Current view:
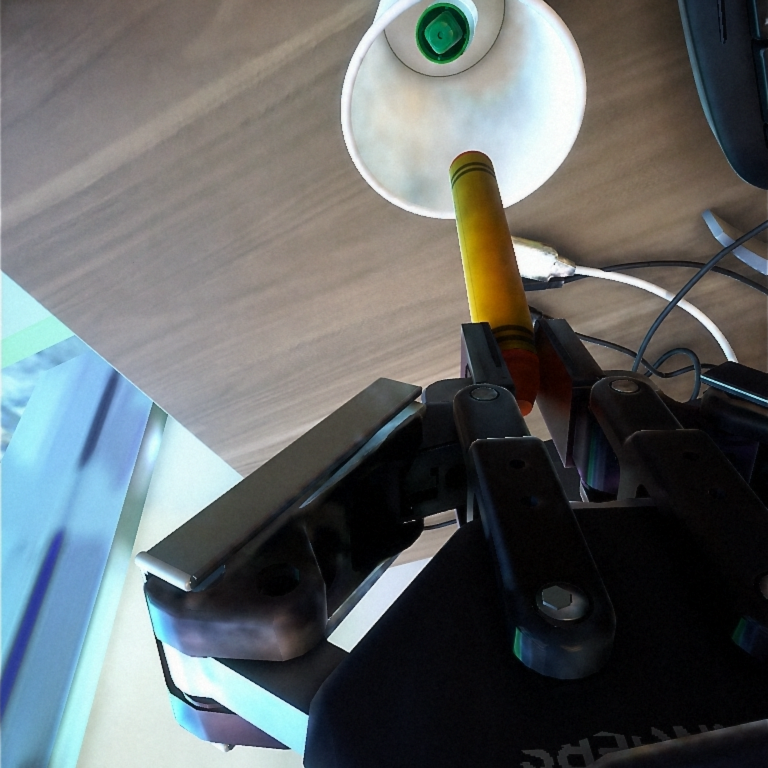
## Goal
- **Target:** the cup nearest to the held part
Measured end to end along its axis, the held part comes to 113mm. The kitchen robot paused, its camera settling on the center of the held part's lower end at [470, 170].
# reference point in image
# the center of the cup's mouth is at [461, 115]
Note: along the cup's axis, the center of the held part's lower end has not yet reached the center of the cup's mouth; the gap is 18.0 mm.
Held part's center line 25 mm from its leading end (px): [478, 208]
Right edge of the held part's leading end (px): [492, 164]
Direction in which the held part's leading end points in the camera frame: [-0.01, -0.73, 0.68]
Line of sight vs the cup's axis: 27 deg
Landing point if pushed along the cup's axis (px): [465, 145]

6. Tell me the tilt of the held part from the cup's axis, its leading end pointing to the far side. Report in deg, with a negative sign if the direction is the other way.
1

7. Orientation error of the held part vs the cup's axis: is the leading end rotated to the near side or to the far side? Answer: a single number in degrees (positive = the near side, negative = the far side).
-1

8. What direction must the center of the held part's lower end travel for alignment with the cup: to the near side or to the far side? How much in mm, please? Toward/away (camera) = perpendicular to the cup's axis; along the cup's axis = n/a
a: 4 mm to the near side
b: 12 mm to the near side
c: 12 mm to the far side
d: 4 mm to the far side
b

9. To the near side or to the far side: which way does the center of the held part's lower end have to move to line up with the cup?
Near side

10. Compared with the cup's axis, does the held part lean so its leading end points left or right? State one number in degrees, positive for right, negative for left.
0
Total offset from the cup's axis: 12 mm
